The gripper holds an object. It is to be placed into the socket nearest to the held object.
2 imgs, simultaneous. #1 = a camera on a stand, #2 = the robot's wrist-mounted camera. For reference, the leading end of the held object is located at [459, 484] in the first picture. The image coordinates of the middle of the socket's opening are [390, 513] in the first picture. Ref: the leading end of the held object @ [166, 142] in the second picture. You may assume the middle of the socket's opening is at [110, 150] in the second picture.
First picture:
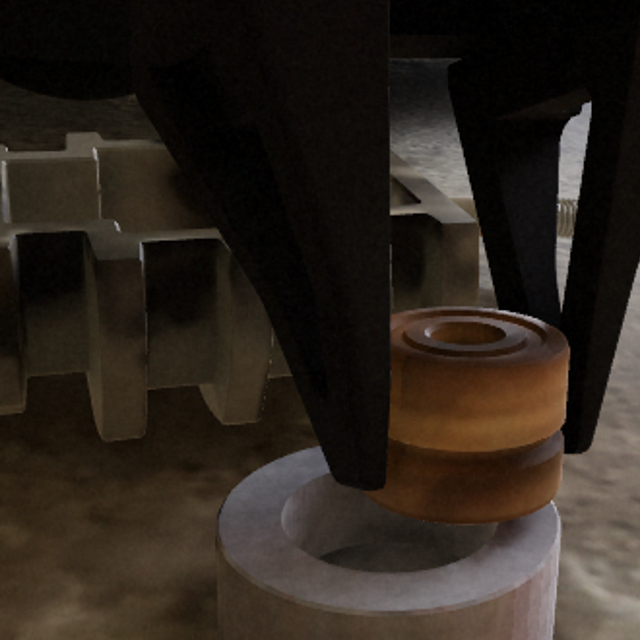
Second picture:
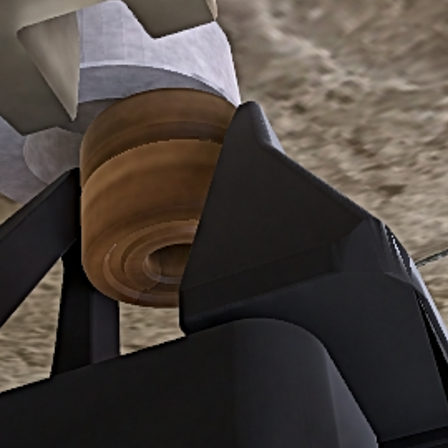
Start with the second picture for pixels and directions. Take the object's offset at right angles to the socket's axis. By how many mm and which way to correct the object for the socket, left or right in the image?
11.1 mm left

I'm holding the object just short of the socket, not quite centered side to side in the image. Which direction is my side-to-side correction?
Leftward.

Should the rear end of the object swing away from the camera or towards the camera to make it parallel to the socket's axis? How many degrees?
5° away

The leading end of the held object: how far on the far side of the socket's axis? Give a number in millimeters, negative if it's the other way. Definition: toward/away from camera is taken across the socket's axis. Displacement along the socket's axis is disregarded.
-5.3

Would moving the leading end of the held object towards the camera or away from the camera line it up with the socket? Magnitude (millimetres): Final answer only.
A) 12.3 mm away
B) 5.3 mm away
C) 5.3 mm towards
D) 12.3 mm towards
B
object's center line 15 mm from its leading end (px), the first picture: [463, 398]
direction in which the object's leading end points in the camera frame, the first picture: [-0.05, 0.97, 0.26]
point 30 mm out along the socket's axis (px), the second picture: [119, 295]
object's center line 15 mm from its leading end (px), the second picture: [174, 207]
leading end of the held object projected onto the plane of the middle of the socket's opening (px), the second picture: [165, 130]
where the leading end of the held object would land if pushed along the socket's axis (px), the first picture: [459, 498]

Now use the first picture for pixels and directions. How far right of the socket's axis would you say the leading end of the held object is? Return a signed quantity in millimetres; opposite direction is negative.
11.0

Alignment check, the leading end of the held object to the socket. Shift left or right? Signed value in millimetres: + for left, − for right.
11.0

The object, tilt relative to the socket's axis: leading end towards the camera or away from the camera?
towards

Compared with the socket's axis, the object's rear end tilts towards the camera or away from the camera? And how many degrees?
5° away
